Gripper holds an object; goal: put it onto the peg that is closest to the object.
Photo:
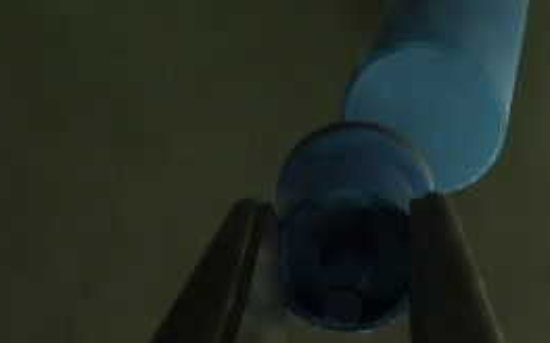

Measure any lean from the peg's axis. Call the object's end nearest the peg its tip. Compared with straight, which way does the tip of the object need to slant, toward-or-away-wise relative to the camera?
Toward the camera
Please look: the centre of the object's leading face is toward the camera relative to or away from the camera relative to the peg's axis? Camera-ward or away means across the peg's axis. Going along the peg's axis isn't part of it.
Away
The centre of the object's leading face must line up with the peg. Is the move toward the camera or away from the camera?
Toward
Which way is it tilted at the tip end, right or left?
left
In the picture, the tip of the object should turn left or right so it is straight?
right
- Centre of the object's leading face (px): x=355, y=192
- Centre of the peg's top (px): x=422, y=121
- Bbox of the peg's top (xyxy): [340, 43, 506, 197]
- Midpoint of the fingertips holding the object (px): x=340, y=219
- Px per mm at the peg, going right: 10.5
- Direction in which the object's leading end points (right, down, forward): [0.05, -0.37, 0.93]
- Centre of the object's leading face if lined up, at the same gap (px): x=410, y=159
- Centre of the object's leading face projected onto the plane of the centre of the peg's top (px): x=370, y=153
